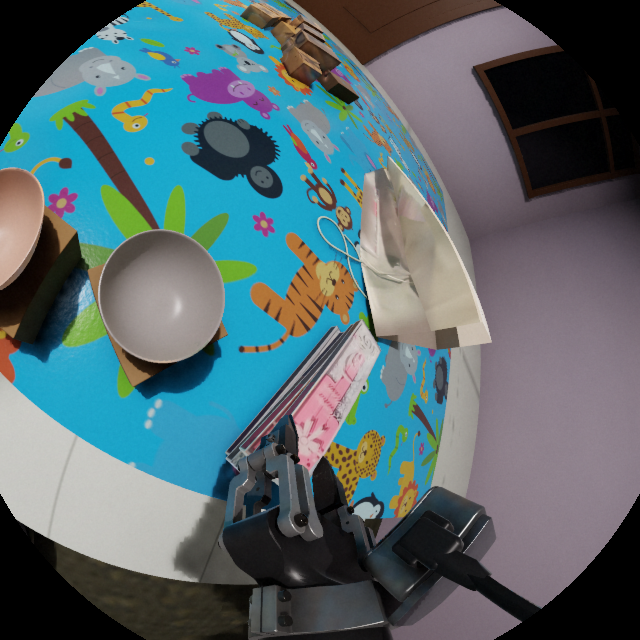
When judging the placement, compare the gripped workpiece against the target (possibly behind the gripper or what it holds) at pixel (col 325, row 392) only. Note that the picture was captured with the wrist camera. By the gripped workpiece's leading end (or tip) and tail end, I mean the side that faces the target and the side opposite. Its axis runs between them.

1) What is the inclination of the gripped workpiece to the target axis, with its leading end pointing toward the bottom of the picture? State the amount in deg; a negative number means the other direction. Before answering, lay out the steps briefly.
Leading end at (329, 392)
10 mm back along its center line: (337, 390)
If it were straight, that would be at (337, 392)
The difference has a component of 1.8 px toward the top of the picture
At about 1.04 px/mm, that's 1.8 / 1.04 = 1.7 mm
Its tail end leans asin(1.7 / 10) = 10° that way, so its leading end points toward the bottom of the picture
Answer: +10
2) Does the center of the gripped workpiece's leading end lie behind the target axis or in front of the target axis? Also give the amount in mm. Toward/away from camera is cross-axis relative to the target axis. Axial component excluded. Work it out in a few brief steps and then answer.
Leading end at (329, 392), target at (325, 392)
Gap along the axis ≈ 15.1 mm
Pushed straight on, it lands at (318, 391)
Its miss has a component of 6.7 px toward the viewer
Scale that way ≈ 0.67 px/mm
Offset = 6.7 / 0.67 = 10.0 mm
Answer: in front, 10.0 mm
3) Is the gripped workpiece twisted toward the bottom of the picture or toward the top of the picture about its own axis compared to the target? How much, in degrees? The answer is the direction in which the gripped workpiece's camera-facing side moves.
up, 1 degree
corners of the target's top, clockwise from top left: (358, 322), (373, 353), (277, 484), (244, 451)
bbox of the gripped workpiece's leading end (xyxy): [247, 321, 373, 494]
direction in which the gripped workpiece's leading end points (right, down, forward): [-0.70, 0.33, 0.63]
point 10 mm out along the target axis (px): (332, 392)
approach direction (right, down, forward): [-0.71, 0.16, 0.68]
